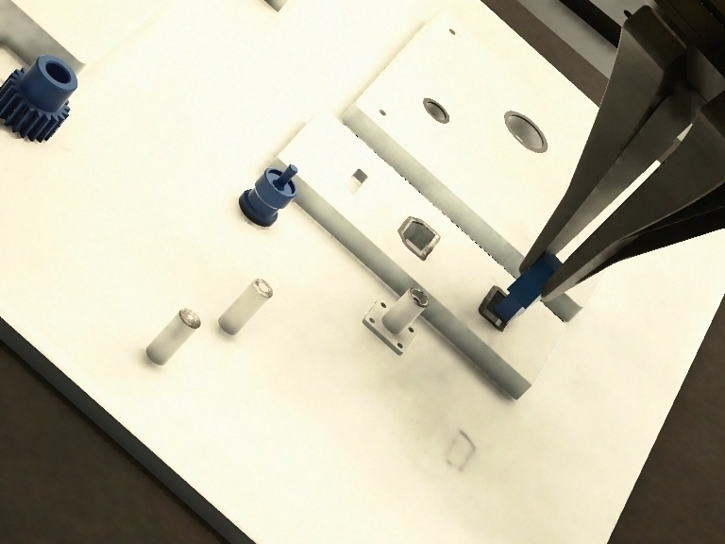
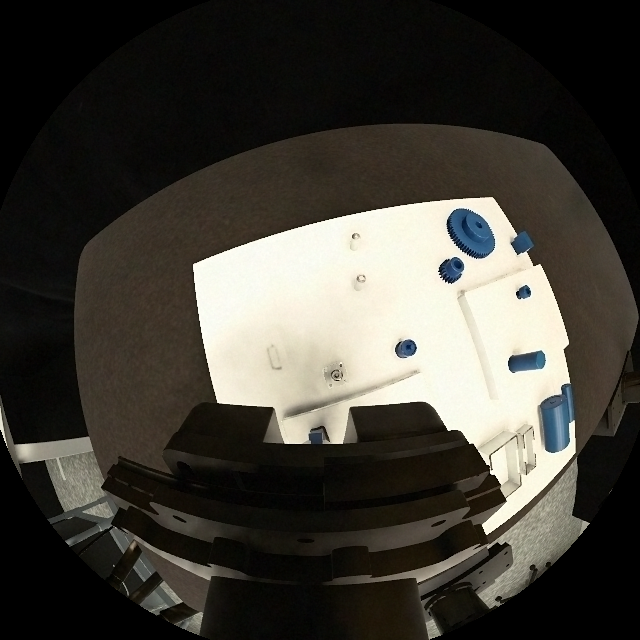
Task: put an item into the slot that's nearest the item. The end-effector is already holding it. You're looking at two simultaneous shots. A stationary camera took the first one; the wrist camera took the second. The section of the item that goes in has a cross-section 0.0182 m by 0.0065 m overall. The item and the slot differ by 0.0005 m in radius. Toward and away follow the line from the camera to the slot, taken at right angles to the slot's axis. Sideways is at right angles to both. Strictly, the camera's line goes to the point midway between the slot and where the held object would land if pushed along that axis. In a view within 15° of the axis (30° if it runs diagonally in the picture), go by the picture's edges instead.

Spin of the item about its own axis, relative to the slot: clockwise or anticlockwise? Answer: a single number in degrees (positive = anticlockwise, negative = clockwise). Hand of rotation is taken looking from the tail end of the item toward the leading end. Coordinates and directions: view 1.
-12

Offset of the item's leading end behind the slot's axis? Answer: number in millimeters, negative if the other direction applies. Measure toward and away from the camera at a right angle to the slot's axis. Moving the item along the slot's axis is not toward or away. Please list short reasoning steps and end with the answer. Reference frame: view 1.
View 1: leading end at (508, 311), slot at (498, 308)
View 2: leading end at (317, 441), slot at (321, 441)
Let g be the gap along the axis, d the offset away from view 1's camera, and s the offset to the right in view 1
s ≈ 3.3 mm
In view 1 it looks 1.5 mm out along the axis: 0.88 g + 0.48 d = 1.5
In view 2 it looks 0.4 mm out along the axis: 0.28 g + 0.94 d + 0.21 s = 0.4
Solving: g = 2.2 mm, d = -1.0 mm
Answer: -1.0

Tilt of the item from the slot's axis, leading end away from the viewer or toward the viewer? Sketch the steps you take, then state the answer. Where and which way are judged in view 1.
If it were straight, the item would be seen about 61° from end-on
It's seen about 65° from end-on
Its tail end leans 65 - 61 = 4° away from the viewer, so its leading end points toward the viewer
Answer: toward
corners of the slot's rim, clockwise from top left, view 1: (497, 289), (513, 304), (498, 327), (482, 312)
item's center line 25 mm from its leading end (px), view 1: (554, 264)
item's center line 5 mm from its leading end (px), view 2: (317, 443)
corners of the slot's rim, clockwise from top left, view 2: (312, 431), (322, 428), (330, 450), (320, 453)
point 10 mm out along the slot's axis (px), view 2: (321, 444)
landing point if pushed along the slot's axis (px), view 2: (317, 440)
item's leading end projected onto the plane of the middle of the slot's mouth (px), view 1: (504, 315)

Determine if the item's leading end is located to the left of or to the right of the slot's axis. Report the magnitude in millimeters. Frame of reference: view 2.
left, 3.4 mm

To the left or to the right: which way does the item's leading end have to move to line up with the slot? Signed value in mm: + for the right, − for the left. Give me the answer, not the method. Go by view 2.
3.4
